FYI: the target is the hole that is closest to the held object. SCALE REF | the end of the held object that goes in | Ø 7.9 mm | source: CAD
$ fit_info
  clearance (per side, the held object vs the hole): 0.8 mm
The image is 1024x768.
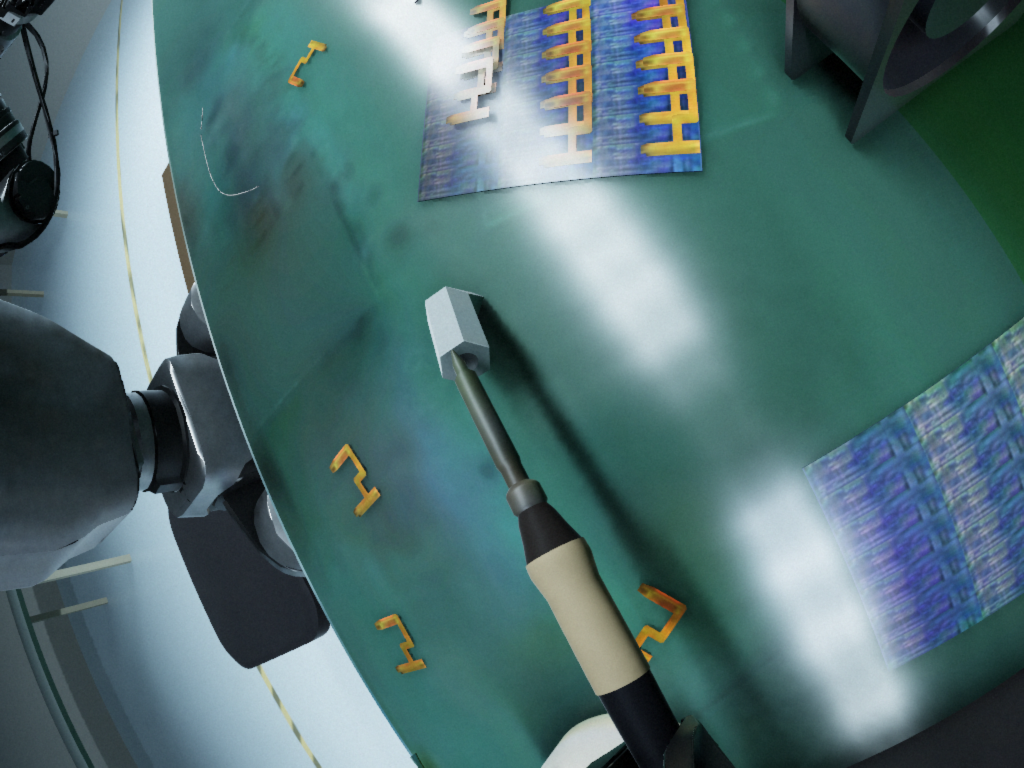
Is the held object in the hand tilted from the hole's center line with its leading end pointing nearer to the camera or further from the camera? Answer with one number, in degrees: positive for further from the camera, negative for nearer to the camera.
-18
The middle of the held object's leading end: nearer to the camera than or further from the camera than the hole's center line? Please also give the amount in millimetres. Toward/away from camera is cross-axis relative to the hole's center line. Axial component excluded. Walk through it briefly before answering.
Leading end at (452, 350), hole at (465, 363)
Gap along the axis ≈ 0.9 mm
Pushed straight in, it lands at (451, 349)
Its miss has a component of 17.5 px nearer to the camera
Scale that way ≈ 2.11 px/mm
Offset = 17.5 / 2.11 = 8.3 mm
So: nearer, 8.3 mm
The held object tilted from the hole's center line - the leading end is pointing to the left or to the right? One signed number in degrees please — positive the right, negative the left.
-8
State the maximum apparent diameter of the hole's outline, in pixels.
26 px
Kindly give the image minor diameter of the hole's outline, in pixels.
19 px
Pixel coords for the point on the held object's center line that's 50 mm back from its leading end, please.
(513, 473)
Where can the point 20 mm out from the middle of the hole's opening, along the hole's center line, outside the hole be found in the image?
(478, 400)
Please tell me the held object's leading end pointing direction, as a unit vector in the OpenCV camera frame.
[-0.43, -0.79, 0.43]
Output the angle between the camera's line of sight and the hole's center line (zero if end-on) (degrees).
42°
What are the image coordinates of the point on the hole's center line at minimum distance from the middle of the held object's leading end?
(466, 364)
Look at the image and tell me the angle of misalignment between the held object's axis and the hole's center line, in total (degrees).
20°
